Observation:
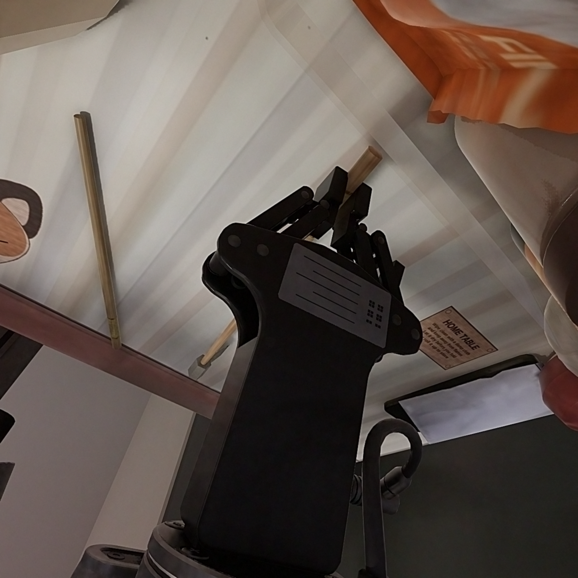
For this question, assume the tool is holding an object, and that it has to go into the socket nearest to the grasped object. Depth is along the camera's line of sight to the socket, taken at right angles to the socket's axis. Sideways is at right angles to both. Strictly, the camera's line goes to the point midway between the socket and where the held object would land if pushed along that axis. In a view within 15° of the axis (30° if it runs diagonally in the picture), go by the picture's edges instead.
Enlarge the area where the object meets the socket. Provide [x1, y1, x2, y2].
[150, 320, 250, 420]
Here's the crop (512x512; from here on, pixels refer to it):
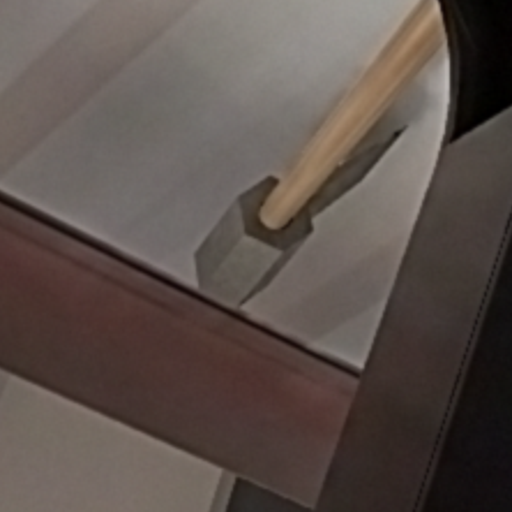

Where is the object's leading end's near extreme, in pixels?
(264, 226)

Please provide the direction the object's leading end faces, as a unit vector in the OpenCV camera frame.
[-0.49, 0.54, 0.68]

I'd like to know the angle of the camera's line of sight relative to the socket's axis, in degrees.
32 degrees

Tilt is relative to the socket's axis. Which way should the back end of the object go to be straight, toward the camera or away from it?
Away from the camera, by 4°.

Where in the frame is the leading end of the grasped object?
(273, 215)

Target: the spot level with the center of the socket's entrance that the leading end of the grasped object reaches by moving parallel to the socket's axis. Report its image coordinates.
(271, 218)

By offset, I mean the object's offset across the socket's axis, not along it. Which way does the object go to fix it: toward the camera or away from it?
Away from the camera, 1.5 mm.

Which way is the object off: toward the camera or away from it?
Toward the camera, 1.5 mm.

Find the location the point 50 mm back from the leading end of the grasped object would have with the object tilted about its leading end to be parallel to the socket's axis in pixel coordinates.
(381, 80)

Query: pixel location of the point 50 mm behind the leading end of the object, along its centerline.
(371, 95)
